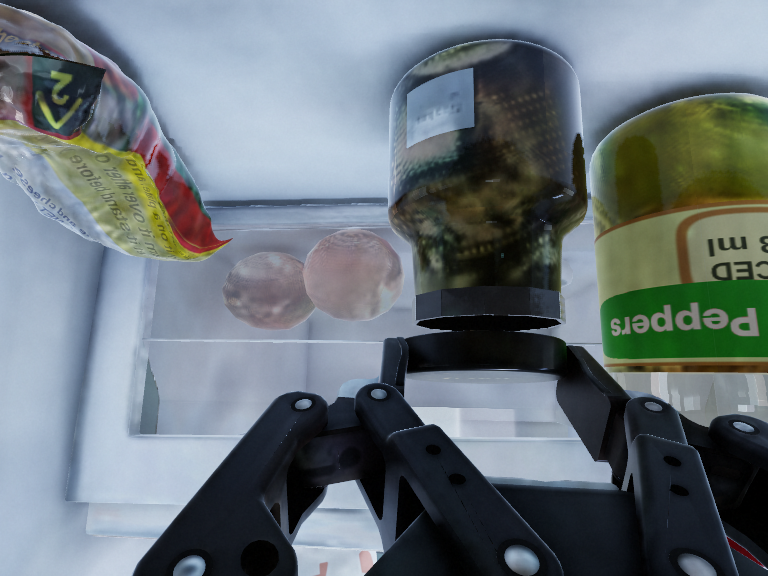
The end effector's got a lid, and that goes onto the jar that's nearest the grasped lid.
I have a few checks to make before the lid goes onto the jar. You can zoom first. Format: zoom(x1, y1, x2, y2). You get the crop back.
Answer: zoom(370, 190, 650, 470)
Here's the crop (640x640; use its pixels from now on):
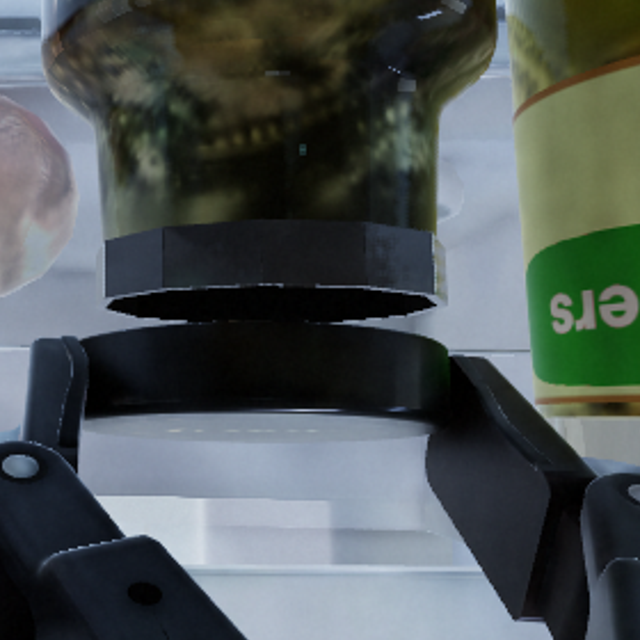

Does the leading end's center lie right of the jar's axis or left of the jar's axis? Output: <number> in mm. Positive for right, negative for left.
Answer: -3

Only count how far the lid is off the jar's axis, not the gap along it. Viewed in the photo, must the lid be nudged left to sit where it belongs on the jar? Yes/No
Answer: No

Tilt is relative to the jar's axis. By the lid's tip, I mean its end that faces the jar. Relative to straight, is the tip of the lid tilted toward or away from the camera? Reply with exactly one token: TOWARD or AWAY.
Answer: AWAY

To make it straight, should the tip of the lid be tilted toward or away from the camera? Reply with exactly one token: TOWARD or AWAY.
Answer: TOWARD

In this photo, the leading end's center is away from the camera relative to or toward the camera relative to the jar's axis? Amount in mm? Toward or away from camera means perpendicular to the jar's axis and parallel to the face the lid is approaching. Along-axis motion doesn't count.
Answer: Unclear from this view: somewhere between 1 mm toward and 13 mm away. I'd look again from closer, or from another side.

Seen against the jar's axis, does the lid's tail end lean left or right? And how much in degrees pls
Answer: 0°
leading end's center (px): [248, 353]
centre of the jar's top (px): [265, 307]
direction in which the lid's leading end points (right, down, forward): [0.03, -0.96, 0.27]
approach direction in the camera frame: [0.02, -0.98, 0.19]
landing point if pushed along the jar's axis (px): [247, 311]
